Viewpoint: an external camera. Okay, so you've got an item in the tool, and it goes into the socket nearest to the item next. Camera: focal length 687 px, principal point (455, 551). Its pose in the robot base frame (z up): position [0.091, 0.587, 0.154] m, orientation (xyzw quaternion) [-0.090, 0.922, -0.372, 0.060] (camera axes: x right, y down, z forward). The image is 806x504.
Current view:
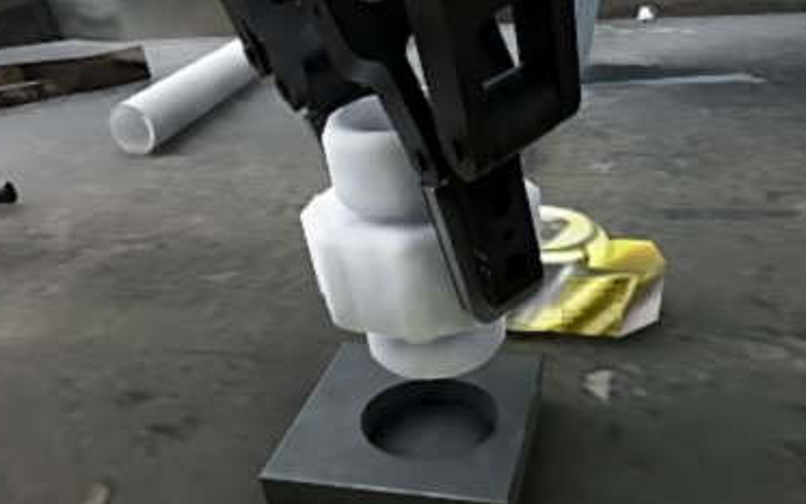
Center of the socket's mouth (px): (429, 415)
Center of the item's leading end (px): (438, 344)
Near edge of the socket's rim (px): (432, 459)
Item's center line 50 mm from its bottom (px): (413, 174)
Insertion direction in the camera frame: [0.04, 0.70, 0.72]
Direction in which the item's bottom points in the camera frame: [0.11, 0.68, 0.73]
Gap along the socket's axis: 17 mm
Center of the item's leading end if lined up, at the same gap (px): (425, 368)
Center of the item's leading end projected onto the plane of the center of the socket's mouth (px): (441, 390)
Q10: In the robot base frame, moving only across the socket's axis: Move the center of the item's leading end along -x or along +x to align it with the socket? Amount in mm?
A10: 0 mm
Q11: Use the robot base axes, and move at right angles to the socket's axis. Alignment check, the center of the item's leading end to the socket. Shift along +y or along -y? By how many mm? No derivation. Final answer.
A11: +y, 15 mm
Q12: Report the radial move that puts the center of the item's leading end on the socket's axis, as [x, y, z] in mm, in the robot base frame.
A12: [0.4, 15.0, 0.0]
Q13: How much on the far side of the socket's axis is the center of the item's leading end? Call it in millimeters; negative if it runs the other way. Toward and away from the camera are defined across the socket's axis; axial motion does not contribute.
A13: 14
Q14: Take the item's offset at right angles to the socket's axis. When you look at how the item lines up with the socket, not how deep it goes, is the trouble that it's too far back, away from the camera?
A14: Yes
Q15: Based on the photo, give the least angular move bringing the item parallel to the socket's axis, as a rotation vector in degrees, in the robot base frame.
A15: [2, -4, 0]
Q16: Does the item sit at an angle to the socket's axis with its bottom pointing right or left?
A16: Right
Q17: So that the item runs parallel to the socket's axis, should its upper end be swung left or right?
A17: Right
